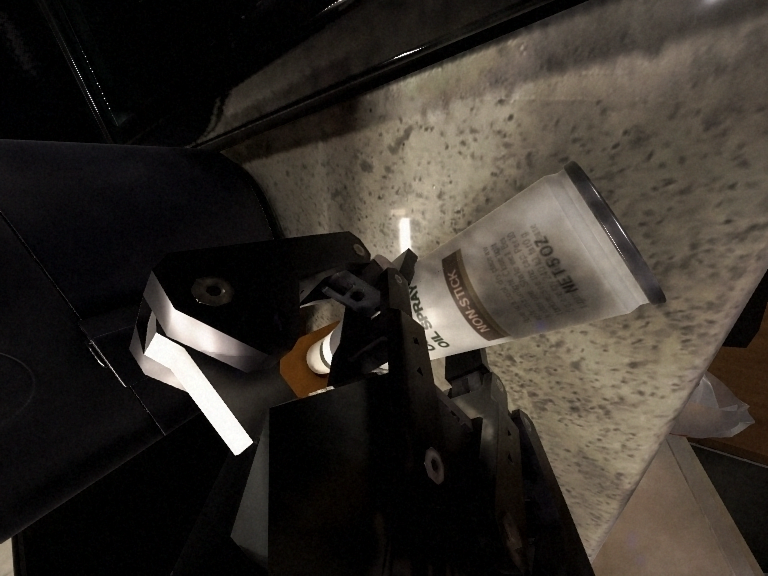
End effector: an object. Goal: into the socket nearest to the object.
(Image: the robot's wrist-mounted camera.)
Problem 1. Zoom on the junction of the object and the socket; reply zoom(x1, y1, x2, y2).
zoom(270, 300, 370, 400)
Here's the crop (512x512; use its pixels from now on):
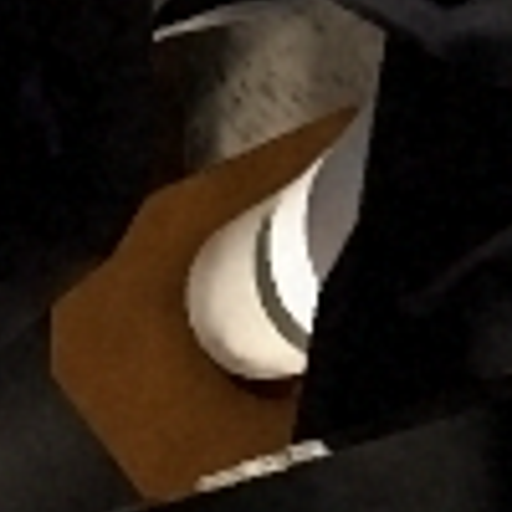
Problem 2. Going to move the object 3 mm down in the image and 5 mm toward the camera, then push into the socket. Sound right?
No. That move goes the wrong way. Swing the object's tail end 3 deg away from the camera, pivoting on its leading end. Move the object 3 mm down in the image and 5 mm away from the camera. Then guide it straight in.
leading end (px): x=257, y=297
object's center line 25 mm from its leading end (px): x=315, y=272
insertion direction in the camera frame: [-0.64, 0.42, 0.64]
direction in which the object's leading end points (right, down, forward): [-0.61, 0.40, 0.68]
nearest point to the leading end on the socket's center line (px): x=285, y=300
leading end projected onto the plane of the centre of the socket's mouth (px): x=252, y=300
